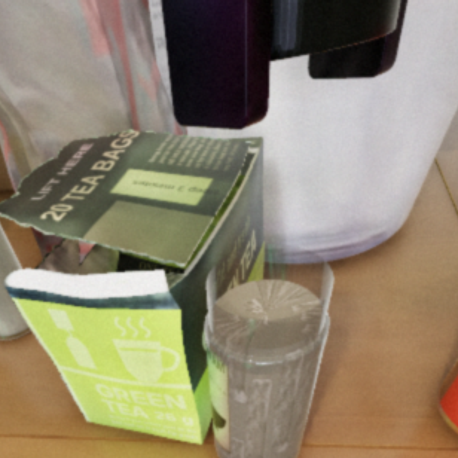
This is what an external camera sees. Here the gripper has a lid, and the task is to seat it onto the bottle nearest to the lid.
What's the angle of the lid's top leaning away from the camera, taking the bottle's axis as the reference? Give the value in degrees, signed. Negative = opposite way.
8
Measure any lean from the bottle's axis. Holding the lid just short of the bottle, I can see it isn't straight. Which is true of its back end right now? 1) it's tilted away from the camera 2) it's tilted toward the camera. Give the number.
1
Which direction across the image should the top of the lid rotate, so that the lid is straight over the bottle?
Right
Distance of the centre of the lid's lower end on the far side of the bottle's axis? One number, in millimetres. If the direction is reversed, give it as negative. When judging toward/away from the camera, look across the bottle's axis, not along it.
13.4
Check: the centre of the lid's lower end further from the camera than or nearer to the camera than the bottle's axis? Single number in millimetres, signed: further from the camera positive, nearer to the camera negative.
13.4
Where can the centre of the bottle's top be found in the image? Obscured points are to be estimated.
(266,311)
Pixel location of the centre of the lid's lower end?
(286,47)
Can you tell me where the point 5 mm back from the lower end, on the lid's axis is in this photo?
(288,14)
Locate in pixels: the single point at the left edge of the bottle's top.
(212,312)
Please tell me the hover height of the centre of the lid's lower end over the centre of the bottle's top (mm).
59.5 mm
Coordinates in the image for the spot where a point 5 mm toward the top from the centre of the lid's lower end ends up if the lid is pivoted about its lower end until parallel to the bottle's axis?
(289,14)
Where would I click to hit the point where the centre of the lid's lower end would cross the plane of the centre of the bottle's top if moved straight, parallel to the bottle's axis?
(269,287)
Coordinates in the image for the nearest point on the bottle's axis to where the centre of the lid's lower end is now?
(283,67)
